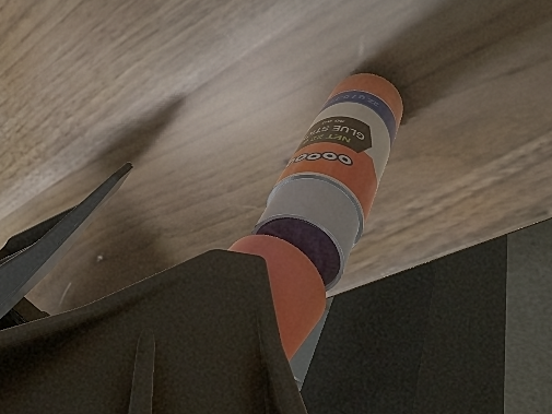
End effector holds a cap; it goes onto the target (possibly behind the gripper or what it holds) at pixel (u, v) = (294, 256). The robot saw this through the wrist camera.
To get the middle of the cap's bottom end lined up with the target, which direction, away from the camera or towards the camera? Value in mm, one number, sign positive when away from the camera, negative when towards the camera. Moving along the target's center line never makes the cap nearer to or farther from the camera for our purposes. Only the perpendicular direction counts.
-3.1
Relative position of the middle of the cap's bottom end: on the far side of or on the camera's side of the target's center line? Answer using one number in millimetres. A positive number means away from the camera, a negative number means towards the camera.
+3.1
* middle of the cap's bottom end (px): (273, 283)
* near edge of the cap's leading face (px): (292, 244)
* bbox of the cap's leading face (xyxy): [224, 234, 326, 331]
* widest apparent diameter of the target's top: 100 px
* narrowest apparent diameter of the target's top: 77 px
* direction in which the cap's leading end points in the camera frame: [0.54, -0.39, 0.74]
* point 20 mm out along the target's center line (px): (271, 306)
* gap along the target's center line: 9.2 mm
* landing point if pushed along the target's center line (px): (284, 262)
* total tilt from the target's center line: 10°
